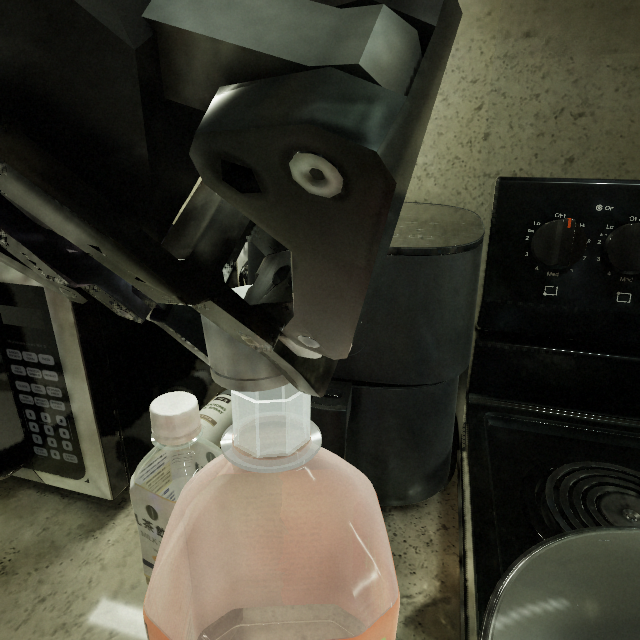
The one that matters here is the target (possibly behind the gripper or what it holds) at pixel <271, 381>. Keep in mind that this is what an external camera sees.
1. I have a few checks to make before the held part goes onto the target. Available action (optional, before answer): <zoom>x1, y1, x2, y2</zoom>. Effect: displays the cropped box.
<zoom>150, 280, 340, 470</zoom>
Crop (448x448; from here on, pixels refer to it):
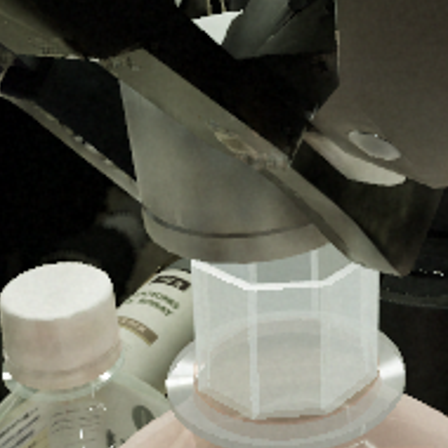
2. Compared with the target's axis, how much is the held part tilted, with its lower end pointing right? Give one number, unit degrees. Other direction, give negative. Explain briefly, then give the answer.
Lower end at (262, 203)
10 mm back along its center line: (252, 139)
If it were straight, that would be at (259, 137)
The difference has a component of 7.5 px left
At about 7.53 px/mm, that's 7.5 / 7.53 = 1.0 mm
Its upper end leans asin(1.0 / 10) = 6° that way, so its lower end points right
So: 6
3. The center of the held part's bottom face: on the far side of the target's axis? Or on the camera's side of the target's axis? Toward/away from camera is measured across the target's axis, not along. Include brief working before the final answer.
Lower end at (262, 203), target at (285, 240)
Gap along the axis ≈ 4.1 mm
Pushed straight on, it lands at (263, 230)
Its miss has a component of 11.1 px away from the camera
Scale that way ≈ 3.5 px/mm
Offset = 11.1 / 3.5 = 3.2 mm
So: far side
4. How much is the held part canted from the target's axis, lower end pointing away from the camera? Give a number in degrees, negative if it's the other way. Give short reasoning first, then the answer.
Lower end at (262, 203)
10 mm back along its center line: (252, 139)
If it were straight, that would be at (259, 137)
The difference has a component of 1.5 px towards the camera
At about 2.95 px/mm, that's 1.5 / 2.95 = 0.5 mm
Its upper end leans asin(0.5 / 10) = 3° that way, so its lower end points away from the camera
So: 3
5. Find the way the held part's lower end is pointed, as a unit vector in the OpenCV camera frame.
[0.08, 0.91, 0.42]
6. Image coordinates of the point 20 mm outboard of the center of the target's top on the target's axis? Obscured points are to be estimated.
(280, 104)
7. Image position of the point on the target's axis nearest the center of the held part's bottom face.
(284, 213)
